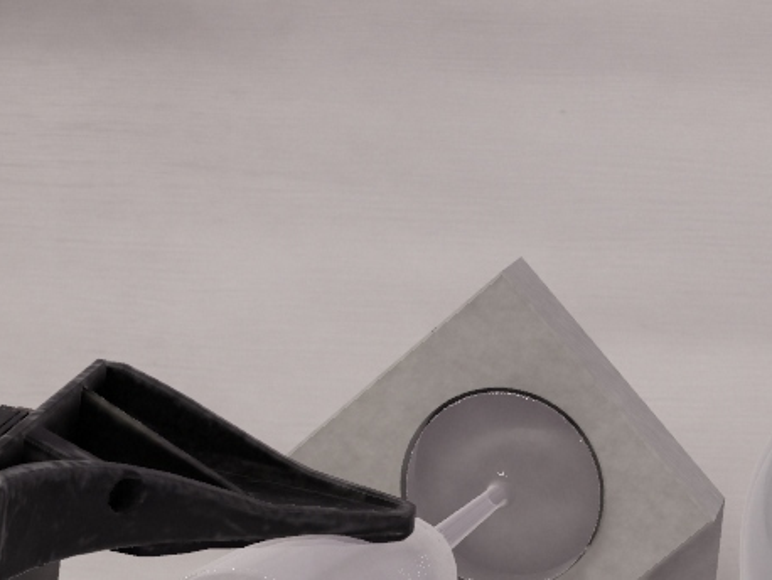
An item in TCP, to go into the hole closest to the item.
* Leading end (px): (503, 490)
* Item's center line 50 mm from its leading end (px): (453, 529)
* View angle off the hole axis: 18°
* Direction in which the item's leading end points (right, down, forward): [0.27, -0.08, 0.96]
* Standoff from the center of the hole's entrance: 3 mm
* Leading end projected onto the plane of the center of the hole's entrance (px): (505, 487)

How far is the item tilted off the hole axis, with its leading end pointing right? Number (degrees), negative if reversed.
4

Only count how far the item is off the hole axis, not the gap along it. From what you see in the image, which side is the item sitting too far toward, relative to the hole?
The right

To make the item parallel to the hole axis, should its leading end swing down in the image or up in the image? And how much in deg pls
Up, 1°

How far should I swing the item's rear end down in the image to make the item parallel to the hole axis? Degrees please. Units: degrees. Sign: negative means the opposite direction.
1
